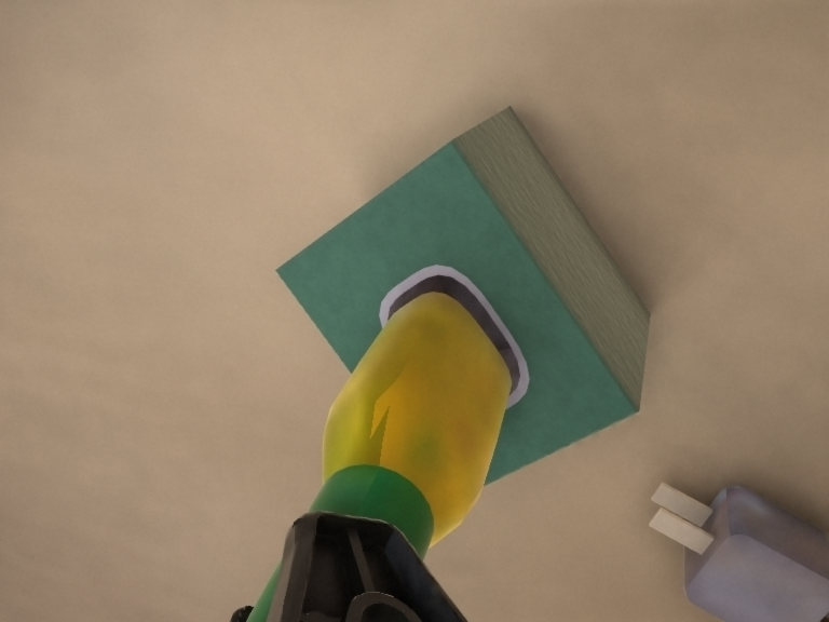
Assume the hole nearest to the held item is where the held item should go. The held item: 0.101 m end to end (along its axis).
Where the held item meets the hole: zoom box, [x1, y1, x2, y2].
[310, 210, 720, 620]
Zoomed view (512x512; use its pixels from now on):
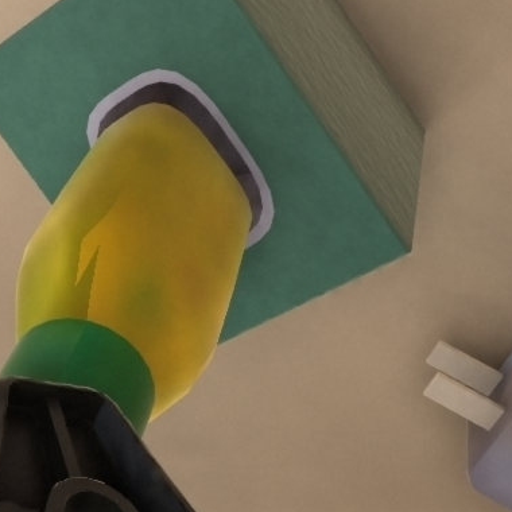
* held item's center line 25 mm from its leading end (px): (142, 253)

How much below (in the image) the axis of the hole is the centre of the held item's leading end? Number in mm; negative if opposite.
-0.4
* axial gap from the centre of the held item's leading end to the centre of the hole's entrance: 4.3 mm
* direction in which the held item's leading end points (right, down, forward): [0.24, -0.39, 0.89]
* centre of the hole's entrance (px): (178, 171)
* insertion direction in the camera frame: [0.30, -0.34, 0.89]

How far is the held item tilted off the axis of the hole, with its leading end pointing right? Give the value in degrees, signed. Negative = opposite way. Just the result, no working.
-4

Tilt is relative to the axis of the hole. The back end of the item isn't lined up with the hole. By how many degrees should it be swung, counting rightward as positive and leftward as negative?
-4°

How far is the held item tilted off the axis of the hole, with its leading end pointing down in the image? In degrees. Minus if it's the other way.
-2

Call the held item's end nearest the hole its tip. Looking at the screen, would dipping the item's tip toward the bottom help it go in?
Yes
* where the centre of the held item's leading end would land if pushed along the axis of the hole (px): (182, 169)
